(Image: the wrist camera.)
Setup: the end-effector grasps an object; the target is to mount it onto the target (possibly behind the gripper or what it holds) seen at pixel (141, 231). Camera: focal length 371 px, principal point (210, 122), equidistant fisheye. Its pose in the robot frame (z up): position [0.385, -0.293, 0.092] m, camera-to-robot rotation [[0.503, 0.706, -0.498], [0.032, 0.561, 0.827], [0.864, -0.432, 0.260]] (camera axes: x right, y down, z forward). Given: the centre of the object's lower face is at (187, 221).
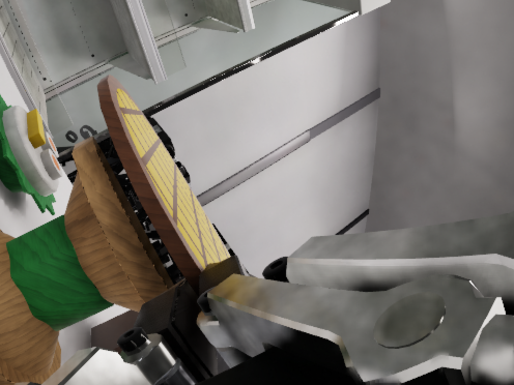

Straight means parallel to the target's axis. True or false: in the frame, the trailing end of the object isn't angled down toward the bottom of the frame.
True
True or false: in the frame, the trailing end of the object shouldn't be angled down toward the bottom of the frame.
False
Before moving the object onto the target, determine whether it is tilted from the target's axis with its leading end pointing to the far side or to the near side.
Far side
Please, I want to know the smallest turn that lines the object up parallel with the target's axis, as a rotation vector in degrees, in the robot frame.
[-11, -2, 0]
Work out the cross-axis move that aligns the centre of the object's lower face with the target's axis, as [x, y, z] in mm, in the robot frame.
[-1.3, -13.6, 0.0]
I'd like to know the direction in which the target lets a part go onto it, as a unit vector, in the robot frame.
[0.00, 0.00, -1.00]
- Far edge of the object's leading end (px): (197, 213)
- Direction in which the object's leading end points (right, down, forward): [-0.86, 0.50, -0.07]
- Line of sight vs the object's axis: 83 degrees
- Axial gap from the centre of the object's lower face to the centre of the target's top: 22.1 mm
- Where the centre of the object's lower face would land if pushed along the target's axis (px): (148, 241)
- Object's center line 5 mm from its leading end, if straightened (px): (196, 216)
